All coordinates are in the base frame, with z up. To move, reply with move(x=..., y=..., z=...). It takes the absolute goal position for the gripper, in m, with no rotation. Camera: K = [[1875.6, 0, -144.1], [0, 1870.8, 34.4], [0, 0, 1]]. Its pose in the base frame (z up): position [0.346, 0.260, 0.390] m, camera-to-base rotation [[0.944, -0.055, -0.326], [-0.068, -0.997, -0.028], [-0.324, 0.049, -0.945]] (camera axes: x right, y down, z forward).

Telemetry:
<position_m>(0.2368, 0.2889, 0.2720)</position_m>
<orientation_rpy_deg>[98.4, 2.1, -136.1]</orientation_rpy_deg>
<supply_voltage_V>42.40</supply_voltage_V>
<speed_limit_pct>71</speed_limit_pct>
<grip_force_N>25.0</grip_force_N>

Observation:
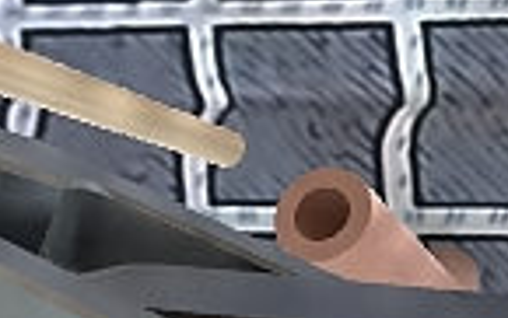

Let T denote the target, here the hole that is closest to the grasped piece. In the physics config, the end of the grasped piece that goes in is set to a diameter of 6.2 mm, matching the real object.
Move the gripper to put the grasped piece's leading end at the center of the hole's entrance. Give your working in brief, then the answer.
Now at (0.2368, 0.2889, 0.2720)
Move by (0.0124, -0.0121, -0.0107)
x: 0.2368 + 0.0124 = 0.2492
y: 0.2889 - 0.0121 = 0.2768
z: 0.2720 - 0.0107 = 0.2613
Answer: move(x=0.2492, y=0.2768, z=0.2613)

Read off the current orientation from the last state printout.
[98.4, 2.1, -136.1]
